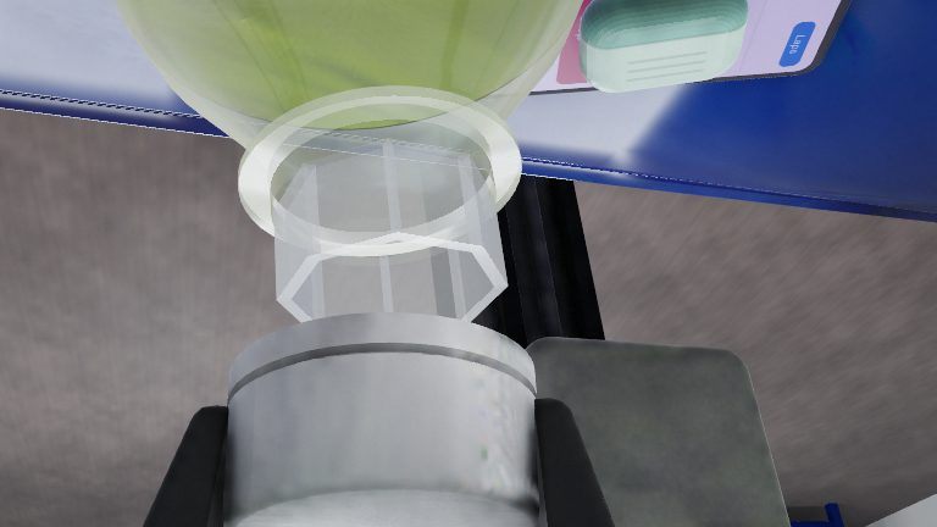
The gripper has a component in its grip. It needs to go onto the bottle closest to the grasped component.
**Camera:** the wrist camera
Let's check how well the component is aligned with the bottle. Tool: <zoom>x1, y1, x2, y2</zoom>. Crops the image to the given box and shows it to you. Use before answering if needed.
<zoom>100, 57, 570, 527</zoom>
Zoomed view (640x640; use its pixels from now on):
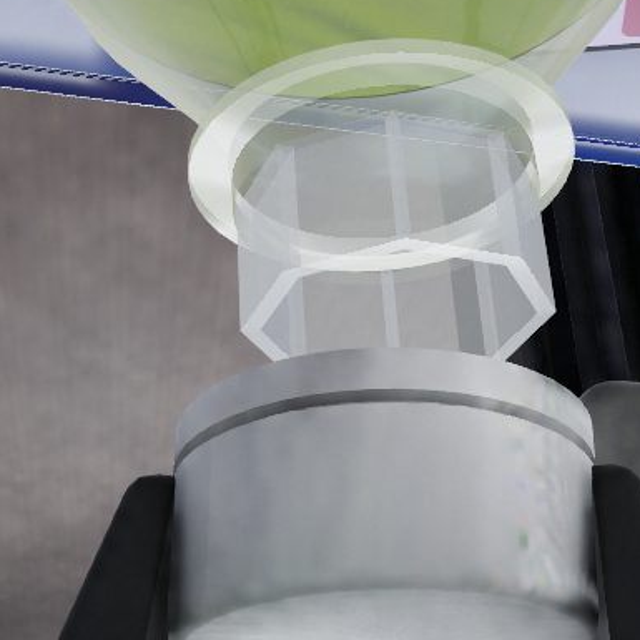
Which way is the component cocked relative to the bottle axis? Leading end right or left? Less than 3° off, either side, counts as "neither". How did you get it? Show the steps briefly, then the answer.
Leading end at [386, 441]
10 mm back along its center line: [387, 570]
If it were straight, that would be at [397, 569]
The difference has a component of 10.3 px left
At about 14.05 px/mm, that's 10.3 / 14.05 = 0.7 mm
Its back end leans asin(0.7 / 10) = 4° that way, so its leading end points right
Final answer: right
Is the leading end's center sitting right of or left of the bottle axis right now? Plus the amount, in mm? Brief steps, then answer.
Leading end at [386, 441], bottle at [399, 321]
Gap along the axis ≈ 10.2 mm
Pushed straight on, it lands at [376, 322]
Its miss has a component of 22.6 px left
Scale that way ≈ 12.78 px/mm
Offset = 22.6 / 12.78 = 1.8 mm
Final answer: left, 1.8 mm
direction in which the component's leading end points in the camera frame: [-0.04, -0.87, 0.49]
